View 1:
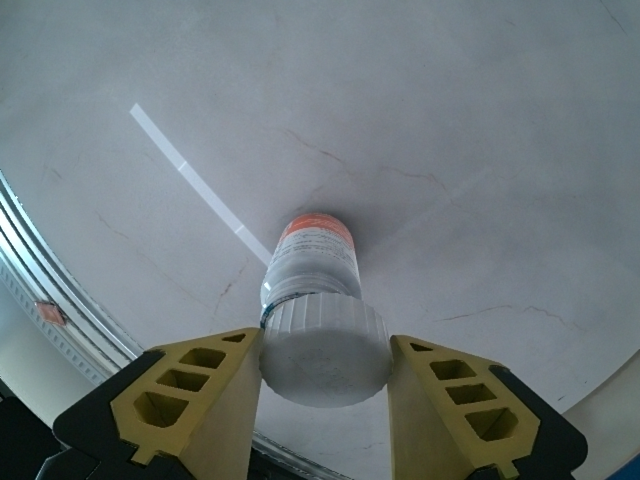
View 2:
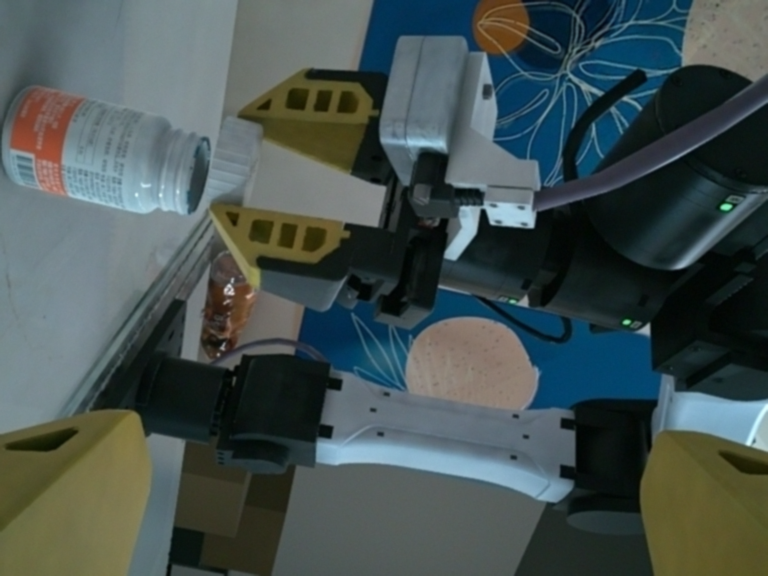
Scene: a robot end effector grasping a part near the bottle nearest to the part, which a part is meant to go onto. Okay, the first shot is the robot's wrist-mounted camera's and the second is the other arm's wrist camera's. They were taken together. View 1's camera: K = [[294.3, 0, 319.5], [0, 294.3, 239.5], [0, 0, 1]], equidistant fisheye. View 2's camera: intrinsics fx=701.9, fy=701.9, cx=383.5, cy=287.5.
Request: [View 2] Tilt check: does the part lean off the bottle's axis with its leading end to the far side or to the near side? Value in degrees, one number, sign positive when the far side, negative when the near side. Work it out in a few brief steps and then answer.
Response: If it were straight, the part would be seen about 80° from end-on
It's seen about 82° from end-on
Its rear end leans 82 - 80 = 2° to the far side, so its leading end points to the near side
So: -2
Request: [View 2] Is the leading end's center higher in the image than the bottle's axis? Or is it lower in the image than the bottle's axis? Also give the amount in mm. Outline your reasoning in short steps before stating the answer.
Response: Leading end at [218, 163], bottle at [200, 176]
Gap along the axis ≈ 6.9 mm
Pushed straight on, it lands at [203, 159]
Its miss has a component of 17.1 px toward the top of the picture
Scale that way ≈ 2.27 px/mm
Offset = 17.1 / 2.27 = 7.5 mm
So: 7.5 mm higher
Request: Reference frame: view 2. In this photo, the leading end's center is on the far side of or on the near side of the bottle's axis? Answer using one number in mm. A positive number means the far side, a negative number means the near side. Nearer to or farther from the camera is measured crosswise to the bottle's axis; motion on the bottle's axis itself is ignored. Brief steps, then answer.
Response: View 2: leading end at [218, 163], bottle at [200, 176]
View 1: leading end at [326, 340], bottle at [307, 333]
Let g be the gap along the axis, d the offset away from view 2's camera, and s the offset downward in view 2
s ≈ -7.5 mm
In view 2 it looks 6.7 mm out along the axis: 0.98 g + 0.2 d = 6.7
In view 1 it looks 2.1 mm out along the axis: 0.66 g + 0.68 d + 0.32 s = 2.1
Solving: g = 6.8 mm, d = 0.0 mm
So: 0.0
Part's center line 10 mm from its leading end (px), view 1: [326, 362]
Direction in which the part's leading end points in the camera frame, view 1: [0.03, -0.43, 0.90]
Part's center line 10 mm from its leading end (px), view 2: [241, 168]
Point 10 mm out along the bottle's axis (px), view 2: [222, 181]
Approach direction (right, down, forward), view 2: [-0.97, -0.22, -0.08]
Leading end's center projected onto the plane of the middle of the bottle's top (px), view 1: [326, 328]
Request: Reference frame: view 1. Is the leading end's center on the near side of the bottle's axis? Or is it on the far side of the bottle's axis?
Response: Near side
